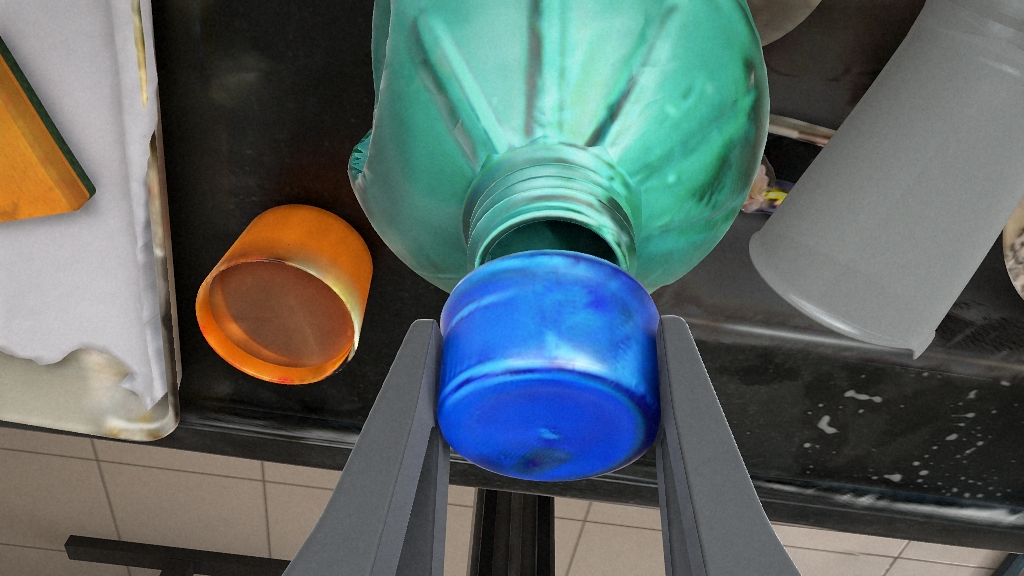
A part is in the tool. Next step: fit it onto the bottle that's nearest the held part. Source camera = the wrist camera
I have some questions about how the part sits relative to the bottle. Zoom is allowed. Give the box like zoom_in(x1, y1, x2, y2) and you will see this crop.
zoom_in(330, 130, 720, 520)
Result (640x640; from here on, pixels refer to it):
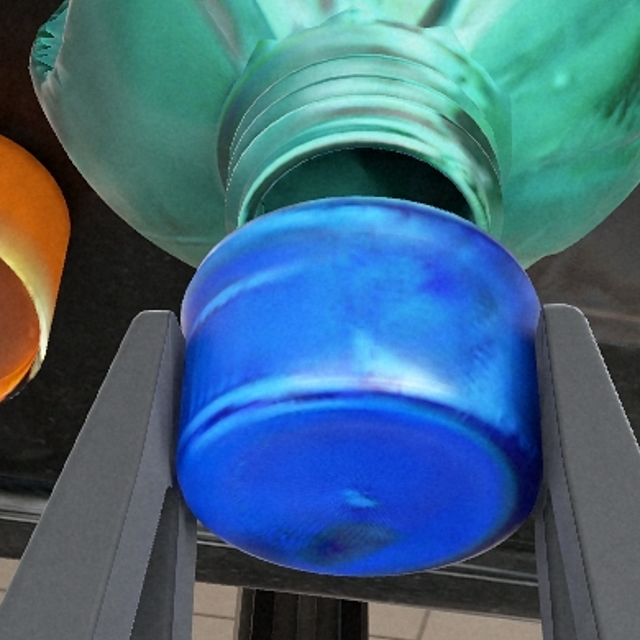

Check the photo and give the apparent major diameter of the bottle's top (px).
257

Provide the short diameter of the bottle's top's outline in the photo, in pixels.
207

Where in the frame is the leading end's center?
(360, 317)

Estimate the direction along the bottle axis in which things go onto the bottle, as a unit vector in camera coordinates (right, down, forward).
[0.04, -0.59, 0.81]

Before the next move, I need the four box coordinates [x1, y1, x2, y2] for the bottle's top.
[236, 138, 492, 346]

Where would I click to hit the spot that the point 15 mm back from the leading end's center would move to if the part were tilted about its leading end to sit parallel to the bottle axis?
(360, 423)

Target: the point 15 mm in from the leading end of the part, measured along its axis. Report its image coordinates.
(358, 446)

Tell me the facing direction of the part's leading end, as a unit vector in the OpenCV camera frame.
[0.04, -0.75, 0.66]

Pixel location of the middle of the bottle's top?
(363, 248)

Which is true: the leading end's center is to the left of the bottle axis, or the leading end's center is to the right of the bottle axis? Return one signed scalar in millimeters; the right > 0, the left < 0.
-0.4

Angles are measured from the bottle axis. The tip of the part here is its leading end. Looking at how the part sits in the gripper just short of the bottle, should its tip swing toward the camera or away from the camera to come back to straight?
Its tip should swing 12° away from the camera.

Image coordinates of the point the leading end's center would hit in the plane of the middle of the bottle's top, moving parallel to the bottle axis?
(360, 248)

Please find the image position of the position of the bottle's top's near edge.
(363, 136)

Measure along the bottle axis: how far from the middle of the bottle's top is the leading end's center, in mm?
11.5 mm

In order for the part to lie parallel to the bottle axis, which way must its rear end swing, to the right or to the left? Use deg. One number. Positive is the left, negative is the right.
-1
